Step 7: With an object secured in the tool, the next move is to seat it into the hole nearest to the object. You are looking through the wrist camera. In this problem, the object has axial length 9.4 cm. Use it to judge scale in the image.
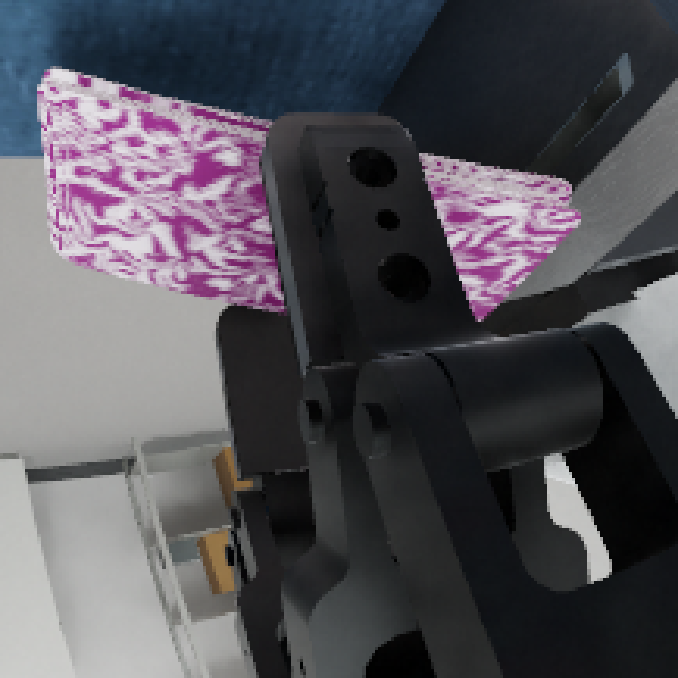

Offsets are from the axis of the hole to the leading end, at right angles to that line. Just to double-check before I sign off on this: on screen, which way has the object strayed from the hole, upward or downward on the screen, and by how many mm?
Downward, 19.3 mm
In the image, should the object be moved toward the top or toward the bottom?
Top
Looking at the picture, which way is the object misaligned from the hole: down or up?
Down
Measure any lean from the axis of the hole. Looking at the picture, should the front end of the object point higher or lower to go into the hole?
higher
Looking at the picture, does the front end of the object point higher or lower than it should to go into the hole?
lower
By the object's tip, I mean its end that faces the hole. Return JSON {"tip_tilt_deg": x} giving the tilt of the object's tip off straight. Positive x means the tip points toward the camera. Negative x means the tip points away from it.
{"tip_tilt_deg": 18}
